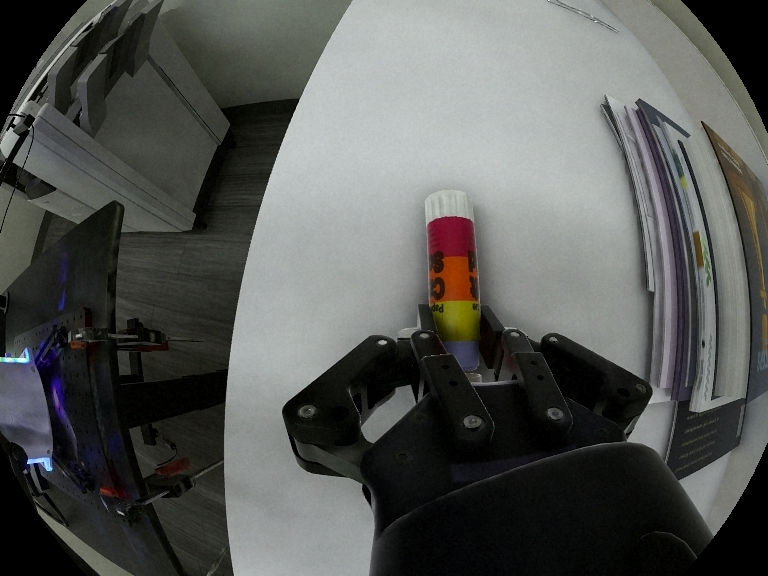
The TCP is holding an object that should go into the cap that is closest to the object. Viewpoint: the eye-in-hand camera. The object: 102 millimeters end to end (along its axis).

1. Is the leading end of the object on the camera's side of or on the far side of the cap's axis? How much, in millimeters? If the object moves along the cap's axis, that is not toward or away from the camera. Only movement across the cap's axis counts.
Unclear from this view: probably between 6.0 mm to the camera's side and 15.0 mm to the far side. I'd look again from closer, or from another side.

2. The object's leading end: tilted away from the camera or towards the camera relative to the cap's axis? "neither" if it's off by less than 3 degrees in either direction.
neither

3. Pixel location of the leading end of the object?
(455, 369)

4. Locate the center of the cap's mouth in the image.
(455, 375)

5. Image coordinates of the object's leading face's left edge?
(433, 369)

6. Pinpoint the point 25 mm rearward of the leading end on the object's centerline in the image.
(455, 325)

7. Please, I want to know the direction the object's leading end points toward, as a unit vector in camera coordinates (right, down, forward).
[-0.01, 0.98, -0.19]

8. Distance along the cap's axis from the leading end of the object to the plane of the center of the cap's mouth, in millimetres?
3.3 mm

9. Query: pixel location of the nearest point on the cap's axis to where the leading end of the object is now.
(455, 369)

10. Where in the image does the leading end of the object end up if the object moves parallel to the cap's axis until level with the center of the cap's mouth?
(455, 375)

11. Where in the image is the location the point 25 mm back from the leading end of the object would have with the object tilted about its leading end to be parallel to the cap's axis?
(455, 325)

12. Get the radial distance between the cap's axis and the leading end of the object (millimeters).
1.5
